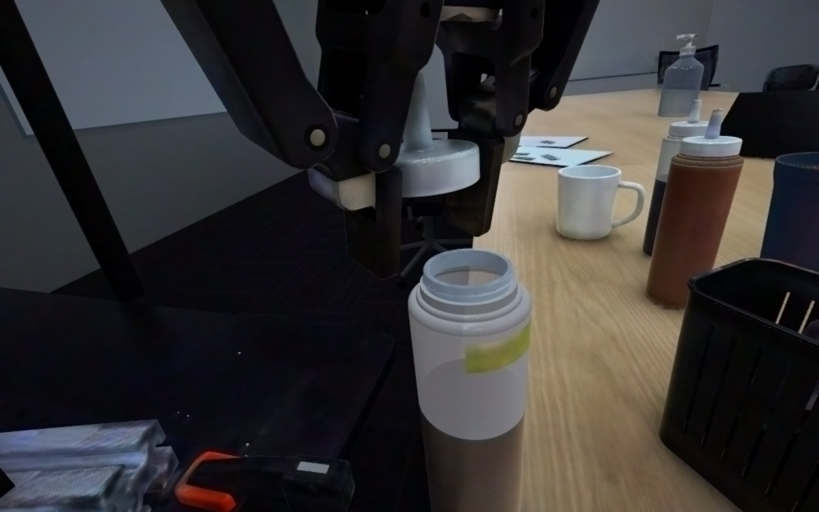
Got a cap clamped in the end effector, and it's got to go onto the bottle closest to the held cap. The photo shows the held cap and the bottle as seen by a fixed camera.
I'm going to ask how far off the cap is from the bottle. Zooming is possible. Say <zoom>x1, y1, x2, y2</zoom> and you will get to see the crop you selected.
<zoom>250, 10, 550, 310</zoom>
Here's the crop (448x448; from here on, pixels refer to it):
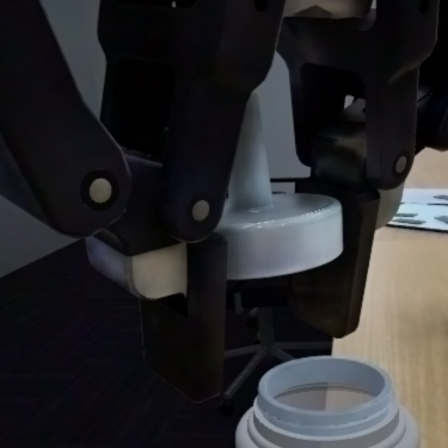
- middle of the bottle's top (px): (324, 381)
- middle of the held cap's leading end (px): (255, 255)
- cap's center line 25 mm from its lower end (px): (245, 138)
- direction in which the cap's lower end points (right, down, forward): [0.10, 0.90, 0.42]
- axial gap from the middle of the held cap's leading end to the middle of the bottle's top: 34.4 mm
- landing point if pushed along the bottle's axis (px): (265, 387)
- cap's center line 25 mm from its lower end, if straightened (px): (245, 138)
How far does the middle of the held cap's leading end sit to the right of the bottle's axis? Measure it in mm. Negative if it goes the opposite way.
-15.0
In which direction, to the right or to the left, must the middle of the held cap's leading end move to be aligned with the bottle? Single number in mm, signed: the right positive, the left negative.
15.0
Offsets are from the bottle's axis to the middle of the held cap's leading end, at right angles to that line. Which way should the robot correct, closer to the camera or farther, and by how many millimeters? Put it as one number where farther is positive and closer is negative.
+1.7 mm
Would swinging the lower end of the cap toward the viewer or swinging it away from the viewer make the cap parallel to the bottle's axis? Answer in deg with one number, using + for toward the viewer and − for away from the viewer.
0
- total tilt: 1 degree
